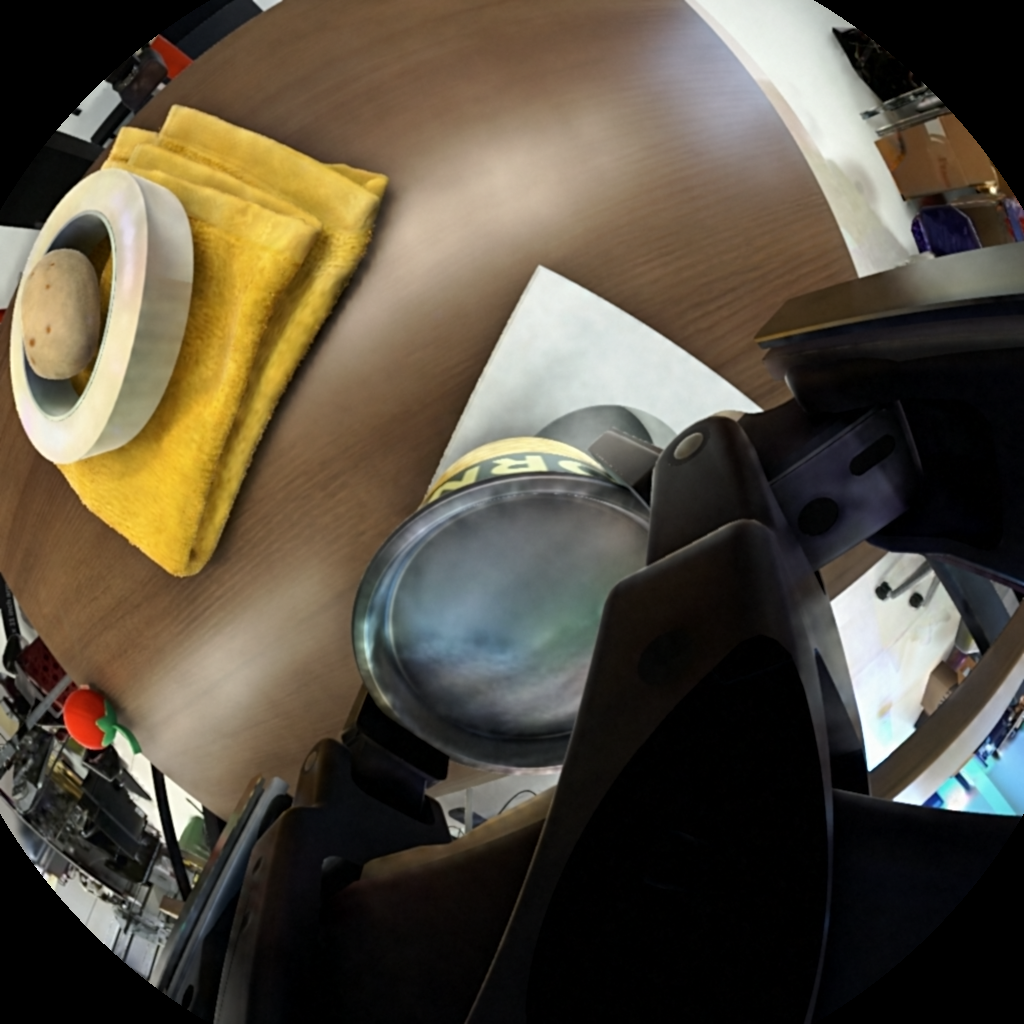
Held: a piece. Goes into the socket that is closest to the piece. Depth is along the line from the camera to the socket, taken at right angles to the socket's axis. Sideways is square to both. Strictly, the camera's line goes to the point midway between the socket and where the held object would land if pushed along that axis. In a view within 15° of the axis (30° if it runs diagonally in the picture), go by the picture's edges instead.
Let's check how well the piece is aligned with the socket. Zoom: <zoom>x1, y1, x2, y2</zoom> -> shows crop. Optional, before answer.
<zoom>250, 250, 820, 820</zoom>
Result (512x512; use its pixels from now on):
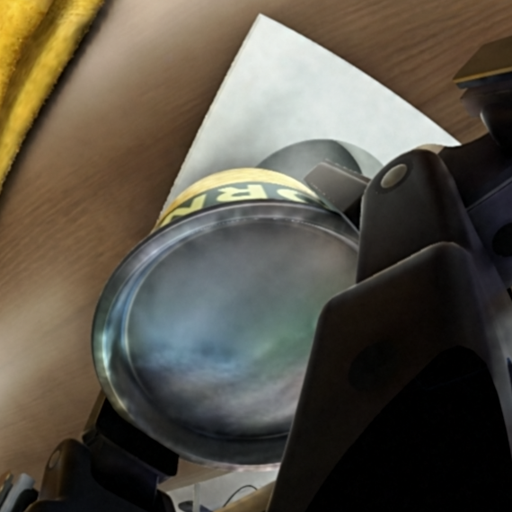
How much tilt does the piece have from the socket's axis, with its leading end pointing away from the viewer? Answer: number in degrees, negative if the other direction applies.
+4
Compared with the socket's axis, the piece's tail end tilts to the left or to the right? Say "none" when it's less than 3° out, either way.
none
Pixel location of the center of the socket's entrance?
x=319, y=234
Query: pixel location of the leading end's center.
x=247, y=264
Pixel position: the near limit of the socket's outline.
x=281, y=148
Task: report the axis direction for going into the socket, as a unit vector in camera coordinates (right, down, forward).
[-0.07, -0.35, 0.93]
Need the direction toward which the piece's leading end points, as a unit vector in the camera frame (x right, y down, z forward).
[-0.02, -0.30, 0.96]
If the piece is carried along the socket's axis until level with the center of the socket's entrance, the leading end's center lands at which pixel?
x=246, y=259
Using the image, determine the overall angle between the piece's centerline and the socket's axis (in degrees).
4°
